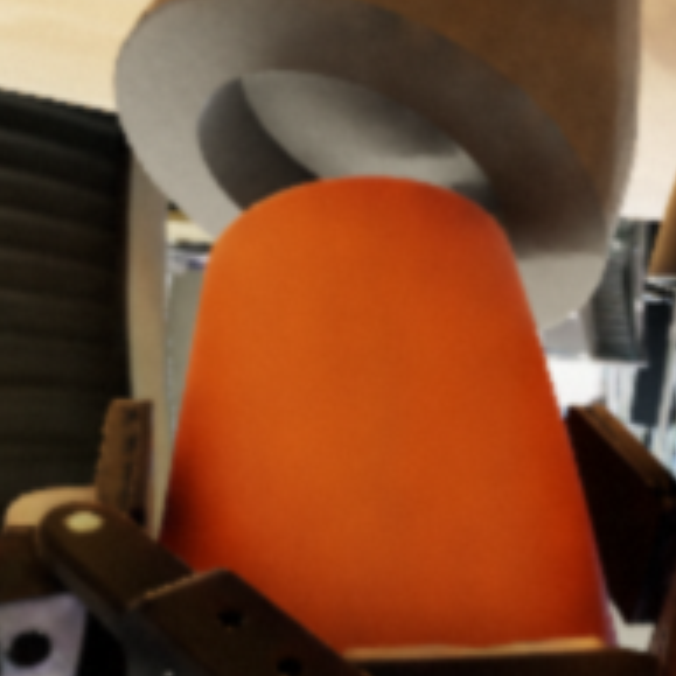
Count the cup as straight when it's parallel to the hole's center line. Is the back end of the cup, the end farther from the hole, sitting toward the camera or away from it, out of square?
Toward the camera
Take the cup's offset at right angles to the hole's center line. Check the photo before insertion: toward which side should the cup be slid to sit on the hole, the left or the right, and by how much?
The left, 7.5 mm
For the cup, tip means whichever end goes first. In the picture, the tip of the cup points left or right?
left
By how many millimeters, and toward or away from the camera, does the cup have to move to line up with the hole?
3.8 mm away from the camera.
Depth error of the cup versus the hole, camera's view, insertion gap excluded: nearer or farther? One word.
nearer
